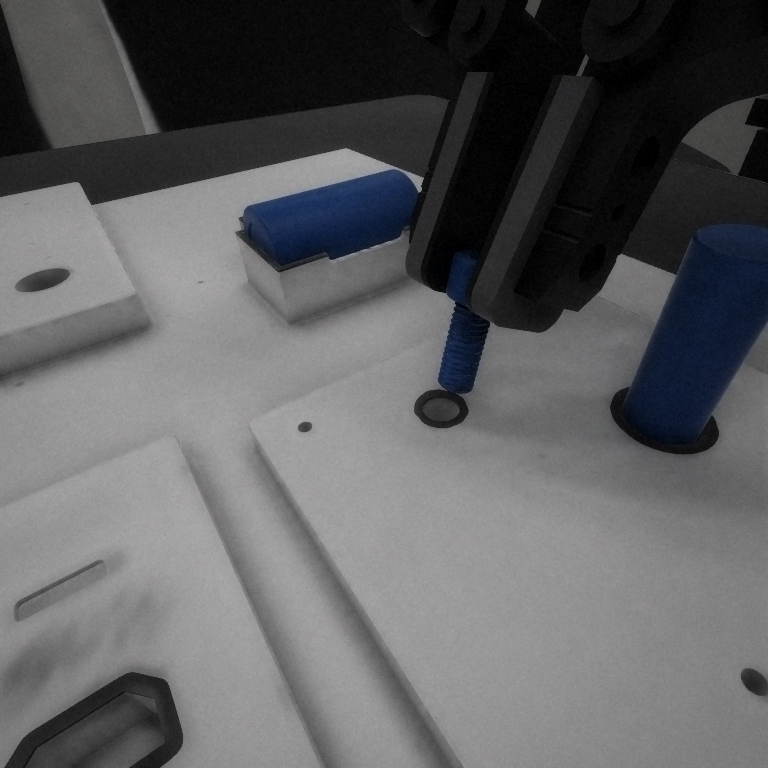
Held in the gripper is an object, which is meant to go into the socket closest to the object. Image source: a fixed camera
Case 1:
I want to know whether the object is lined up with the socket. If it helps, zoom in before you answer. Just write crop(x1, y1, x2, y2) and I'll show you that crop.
crop(380, 260, 560, 440)
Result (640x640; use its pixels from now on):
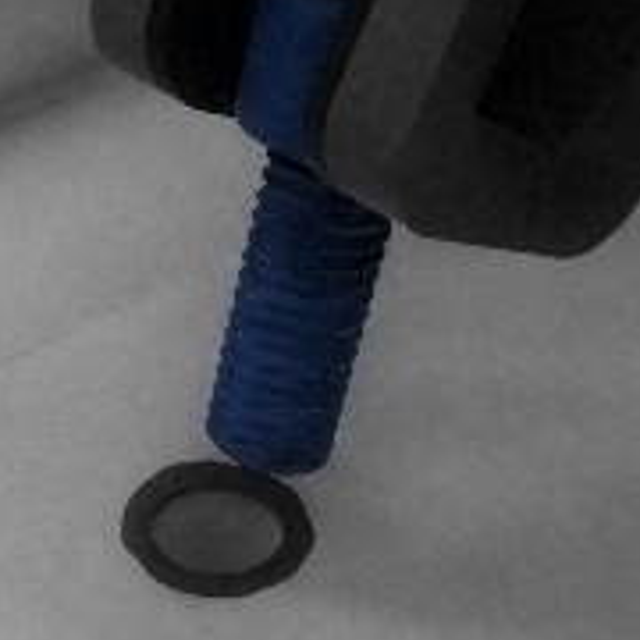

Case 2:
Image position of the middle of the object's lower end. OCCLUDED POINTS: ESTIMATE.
(266, 443)

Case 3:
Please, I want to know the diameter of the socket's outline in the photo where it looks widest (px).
133

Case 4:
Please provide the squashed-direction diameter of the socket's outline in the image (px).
92

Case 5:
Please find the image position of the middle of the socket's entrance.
(217, 525)

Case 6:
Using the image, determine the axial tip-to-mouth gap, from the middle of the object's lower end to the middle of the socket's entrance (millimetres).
8

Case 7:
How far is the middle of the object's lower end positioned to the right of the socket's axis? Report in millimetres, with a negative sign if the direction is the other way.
+3

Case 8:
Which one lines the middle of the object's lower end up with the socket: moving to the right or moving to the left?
Left

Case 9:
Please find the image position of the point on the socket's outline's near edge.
(213, 573)

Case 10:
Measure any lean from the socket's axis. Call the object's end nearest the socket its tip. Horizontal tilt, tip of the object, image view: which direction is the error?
Left

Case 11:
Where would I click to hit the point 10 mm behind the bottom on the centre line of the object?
(300, 301)

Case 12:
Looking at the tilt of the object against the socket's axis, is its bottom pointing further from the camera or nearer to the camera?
Nearer

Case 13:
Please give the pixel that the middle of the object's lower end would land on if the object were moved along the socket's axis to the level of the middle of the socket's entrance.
(260, 529)

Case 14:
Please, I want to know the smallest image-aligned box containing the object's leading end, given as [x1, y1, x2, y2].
[203, 410, 329, 478]
